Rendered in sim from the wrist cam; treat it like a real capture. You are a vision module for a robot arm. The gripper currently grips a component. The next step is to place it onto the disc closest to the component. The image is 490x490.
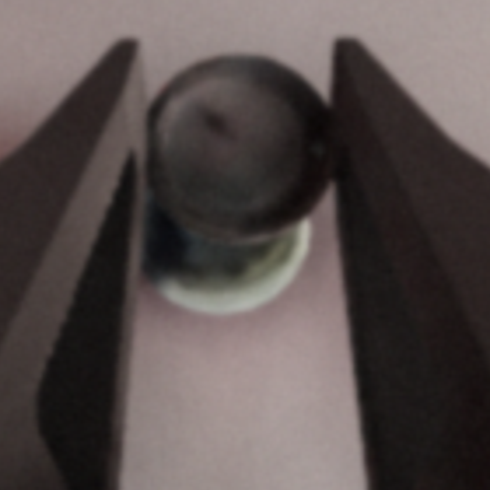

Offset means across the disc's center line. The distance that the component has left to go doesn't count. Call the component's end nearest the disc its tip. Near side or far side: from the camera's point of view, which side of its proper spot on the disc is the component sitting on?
Far side
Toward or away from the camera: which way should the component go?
Toward the camera
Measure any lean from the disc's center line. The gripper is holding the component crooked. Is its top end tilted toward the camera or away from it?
toward
